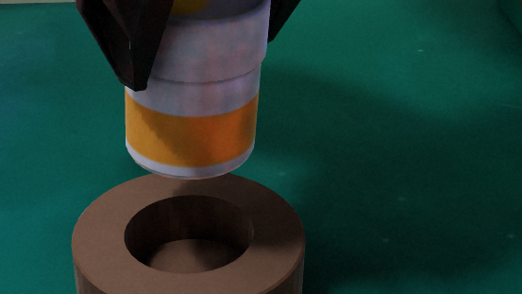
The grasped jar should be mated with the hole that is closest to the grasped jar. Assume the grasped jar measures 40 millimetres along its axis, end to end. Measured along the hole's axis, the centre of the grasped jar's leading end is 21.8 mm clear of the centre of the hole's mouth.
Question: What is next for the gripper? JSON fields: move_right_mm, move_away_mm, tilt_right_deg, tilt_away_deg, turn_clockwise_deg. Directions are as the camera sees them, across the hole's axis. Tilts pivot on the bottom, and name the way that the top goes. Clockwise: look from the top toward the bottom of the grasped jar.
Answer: {"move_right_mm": -0.7, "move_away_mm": -6.2, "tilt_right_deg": -2, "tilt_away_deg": 1, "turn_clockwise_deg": 0}
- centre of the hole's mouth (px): (189, 232)
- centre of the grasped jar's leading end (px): (190, 144)
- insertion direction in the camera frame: [-0.03, 0.81, 0.58]
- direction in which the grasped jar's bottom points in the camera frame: [-0.07, 0.81, 0.59]
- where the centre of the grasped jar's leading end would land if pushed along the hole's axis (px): (191, 217)
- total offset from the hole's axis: 6.2 mm
